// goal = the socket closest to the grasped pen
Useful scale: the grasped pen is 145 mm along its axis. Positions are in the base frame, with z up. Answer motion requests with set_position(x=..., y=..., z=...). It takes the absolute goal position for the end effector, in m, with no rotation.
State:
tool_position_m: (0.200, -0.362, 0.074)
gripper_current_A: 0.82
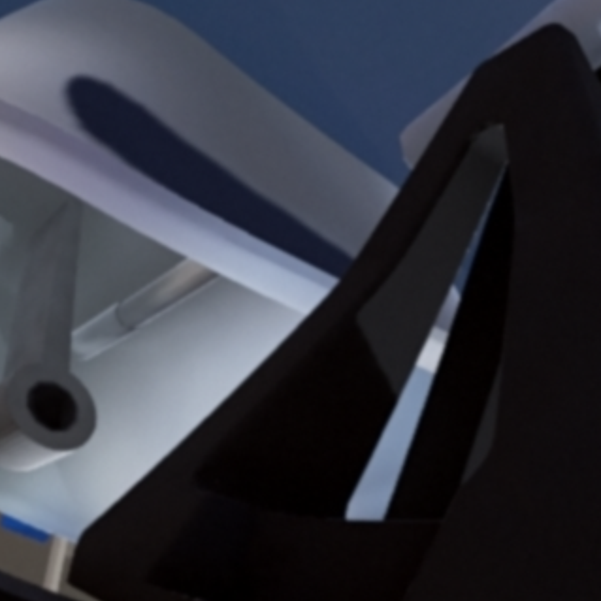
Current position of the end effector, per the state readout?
(0.200, -0.362, 0.074)
